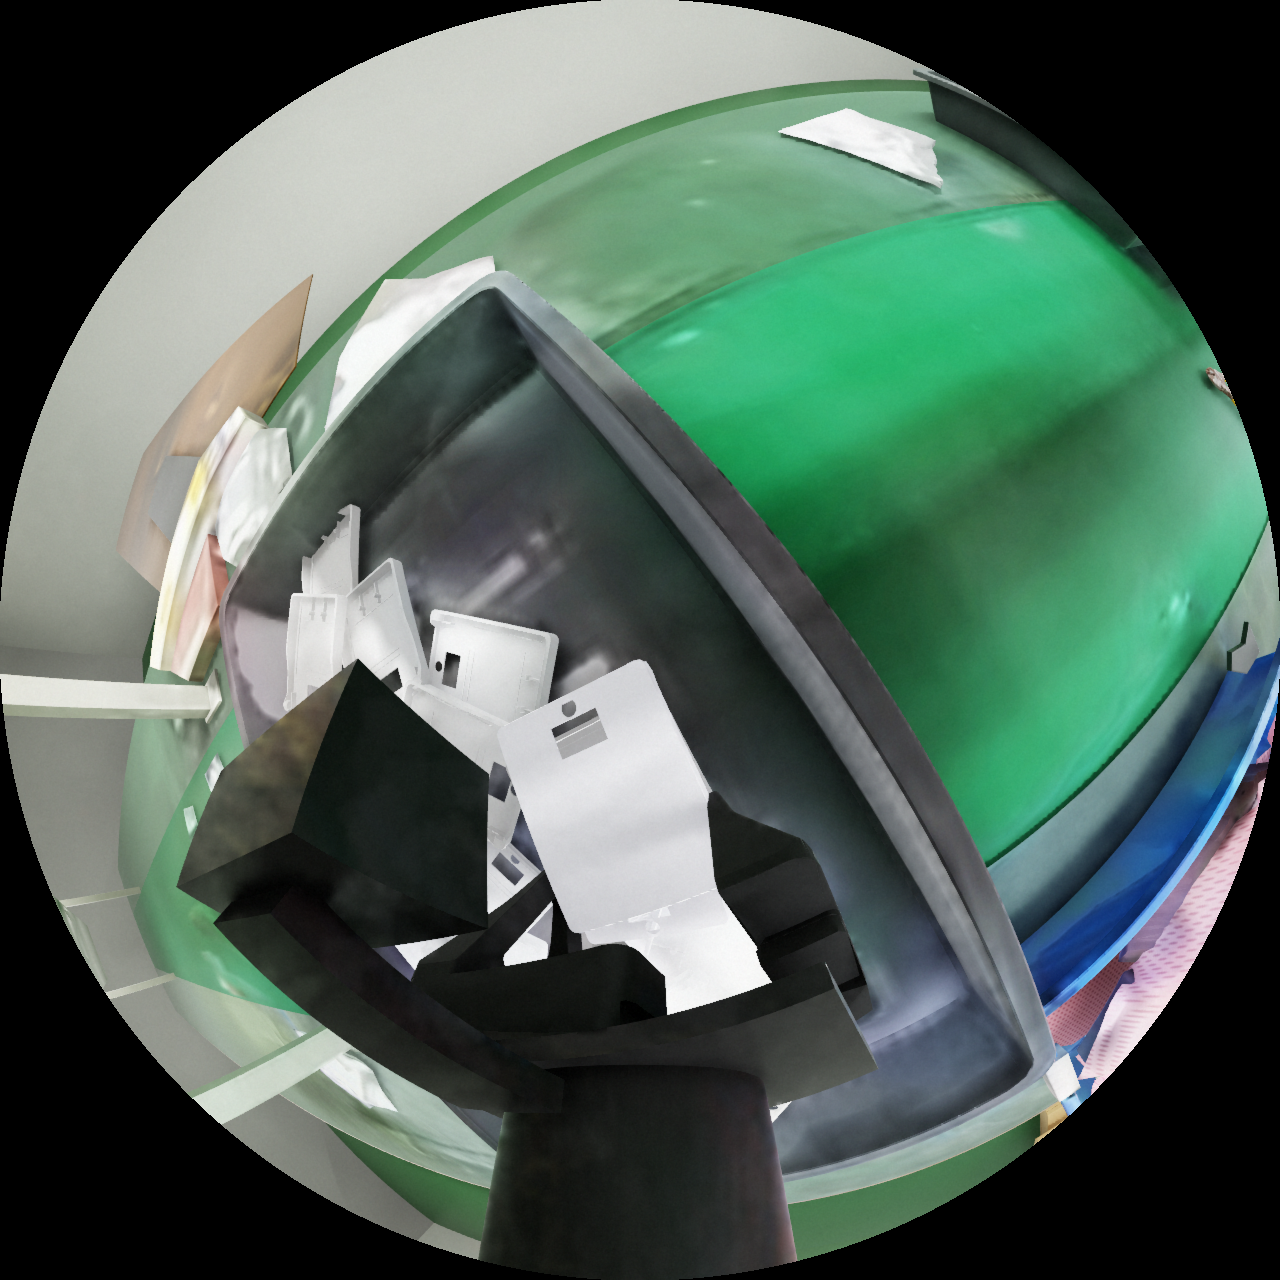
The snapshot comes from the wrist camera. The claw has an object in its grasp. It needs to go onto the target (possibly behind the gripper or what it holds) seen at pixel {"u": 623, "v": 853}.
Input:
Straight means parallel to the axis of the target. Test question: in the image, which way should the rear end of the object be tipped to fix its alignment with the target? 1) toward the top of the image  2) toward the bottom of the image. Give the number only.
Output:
2
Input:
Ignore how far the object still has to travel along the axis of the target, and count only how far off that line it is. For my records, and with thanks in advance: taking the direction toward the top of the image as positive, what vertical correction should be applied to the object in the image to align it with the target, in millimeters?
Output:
-27 mm
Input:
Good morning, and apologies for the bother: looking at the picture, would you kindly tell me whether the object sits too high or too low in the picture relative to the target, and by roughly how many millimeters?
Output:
Too high, by 27 mm
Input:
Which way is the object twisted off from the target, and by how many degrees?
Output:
Counterclockwise, 7.1°
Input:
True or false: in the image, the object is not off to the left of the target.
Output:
True
